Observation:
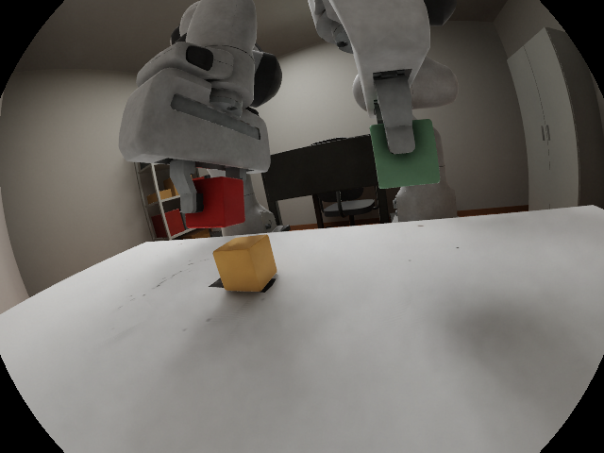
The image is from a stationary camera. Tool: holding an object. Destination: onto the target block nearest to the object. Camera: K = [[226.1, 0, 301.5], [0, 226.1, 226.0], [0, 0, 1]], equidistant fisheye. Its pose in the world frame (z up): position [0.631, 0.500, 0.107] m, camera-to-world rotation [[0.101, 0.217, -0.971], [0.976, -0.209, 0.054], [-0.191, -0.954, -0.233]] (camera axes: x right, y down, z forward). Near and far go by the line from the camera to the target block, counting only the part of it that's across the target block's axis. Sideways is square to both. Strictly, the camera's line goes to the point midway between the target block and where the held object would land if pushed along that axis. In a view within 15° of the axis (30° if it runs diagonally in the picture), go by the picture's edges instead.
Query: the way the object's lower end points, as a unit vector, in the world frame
[0.11, -0.16, -0.98]
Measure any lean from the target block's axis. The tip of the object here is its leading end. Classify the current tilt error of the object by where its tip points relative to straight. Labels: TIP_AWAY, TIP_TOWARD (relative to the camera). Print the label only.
TIP_TOWARD
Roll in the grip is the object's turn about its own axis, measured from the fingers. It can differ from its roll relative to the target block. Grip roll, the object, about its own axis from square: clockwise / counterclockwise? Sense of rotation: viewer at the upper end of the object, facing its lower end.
counterclockwise
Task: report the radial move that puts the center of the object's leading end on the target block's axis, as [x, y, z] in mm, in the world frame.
[-5.5, 19.3, 0.0]
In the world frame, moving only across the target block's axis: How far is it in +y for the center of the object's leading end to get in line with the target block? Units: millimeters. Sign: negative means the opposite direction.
19.3
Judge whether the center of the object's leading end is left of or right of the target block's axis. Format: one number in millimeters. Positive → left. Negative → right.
20.0
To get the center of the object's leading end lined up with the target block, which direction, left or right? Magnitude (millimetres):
right, 20.0 mm
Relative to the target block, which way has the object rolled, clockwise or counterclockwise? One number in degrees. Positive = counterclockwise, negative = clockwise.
7
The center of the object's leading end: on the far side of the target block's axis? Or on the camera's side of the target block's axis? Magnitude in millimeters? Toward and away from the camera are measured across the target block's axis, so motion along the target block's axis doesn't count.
Hard to tell from this view: probably between 10.0 mm to the camera's side and 9.0 mm to the far side. A closer look or another angle would help.
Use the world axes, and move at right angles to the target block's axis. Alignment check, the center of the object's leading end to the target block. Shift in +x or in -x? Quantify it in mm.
Can't tell exactly from this view: probably between 16.0 mm -x and 2.0 mm -x. I'd look again from closer, or from another side.
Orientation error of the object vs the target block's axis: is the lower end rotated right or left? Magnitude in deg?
left, 11°
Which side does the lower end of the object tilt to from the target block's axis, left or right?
left
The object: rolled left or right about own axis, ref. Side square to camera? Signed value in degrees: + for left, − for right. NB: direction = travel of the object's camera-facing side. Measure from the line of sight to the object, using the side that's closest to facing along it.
32
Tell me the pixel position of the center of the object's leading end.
(216, 225)
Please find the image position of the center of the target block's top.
(240, 242)
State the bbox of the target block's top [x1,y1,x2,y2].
[211, 233, 268, 251]
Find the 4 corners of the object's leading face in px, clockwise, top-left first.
(185, 228), (210, 223), (245, 222), (224, 227)
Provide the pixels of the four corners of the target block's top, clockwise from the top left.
(211, 251), (234, 237), (268, 233), (248, 249)
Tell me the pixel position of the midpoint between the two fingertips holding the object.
(213, 211)
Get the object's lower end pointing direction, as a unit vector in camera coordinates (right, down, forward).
[0.04, 0.99, 0.12]
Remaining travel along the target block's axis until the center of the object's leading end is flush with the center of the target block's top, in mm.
24.8 mm
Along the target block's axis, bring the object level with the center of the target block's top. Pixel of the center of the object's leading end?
(222, 247)
